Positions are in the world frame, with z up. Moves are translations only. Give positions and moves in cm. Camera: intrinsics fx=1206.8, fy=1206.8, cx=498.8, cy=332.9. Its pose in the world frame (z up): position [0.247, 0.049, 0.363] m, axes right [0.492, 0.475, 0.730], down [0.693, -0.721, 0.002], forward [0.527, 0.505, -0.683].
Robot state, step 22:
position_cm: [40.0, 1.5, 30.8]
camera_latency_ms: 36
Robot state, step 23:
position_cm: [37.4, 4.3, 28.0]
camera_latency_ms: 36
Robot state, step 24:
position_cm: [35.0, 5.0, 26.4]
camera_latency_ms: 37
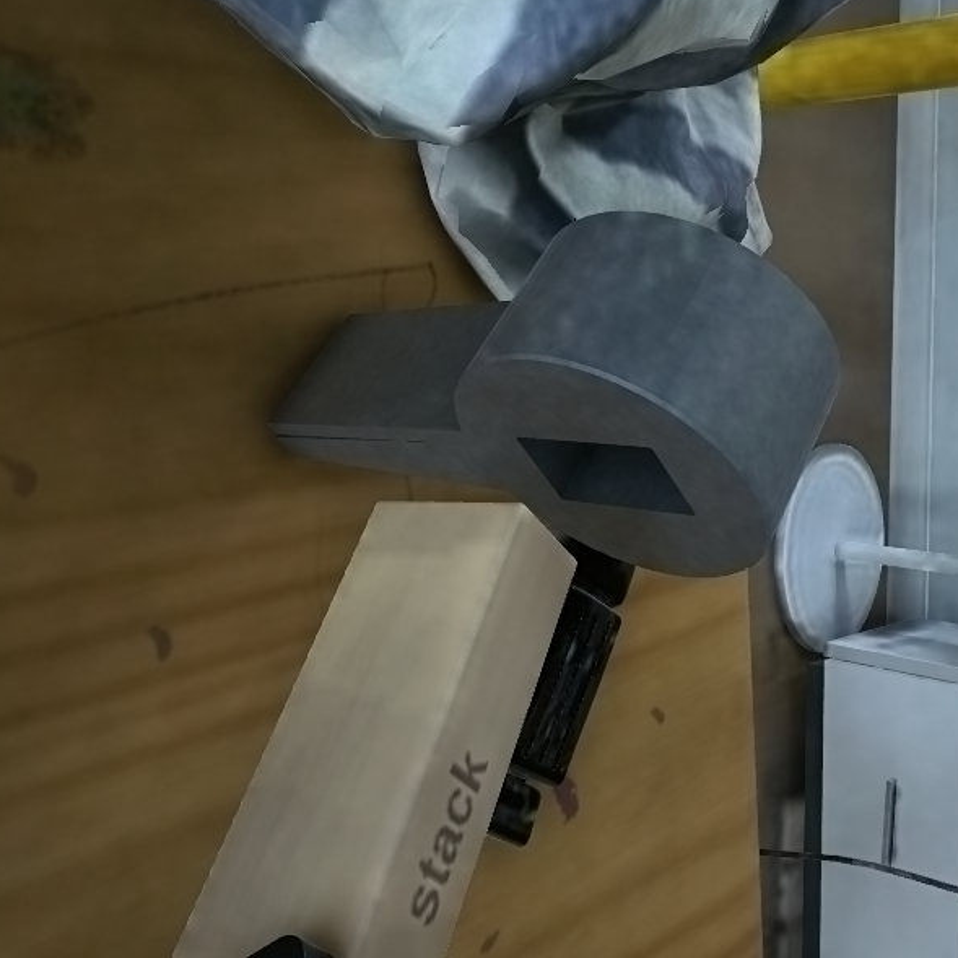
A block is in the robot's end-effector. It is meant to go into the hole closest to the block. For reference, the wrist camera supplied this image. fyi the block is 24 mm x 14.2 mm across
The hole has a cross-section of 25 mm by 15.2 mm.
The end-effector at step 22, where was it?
[40.0, 1.5, 30.8]

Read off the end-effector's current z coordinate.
26.4 cm
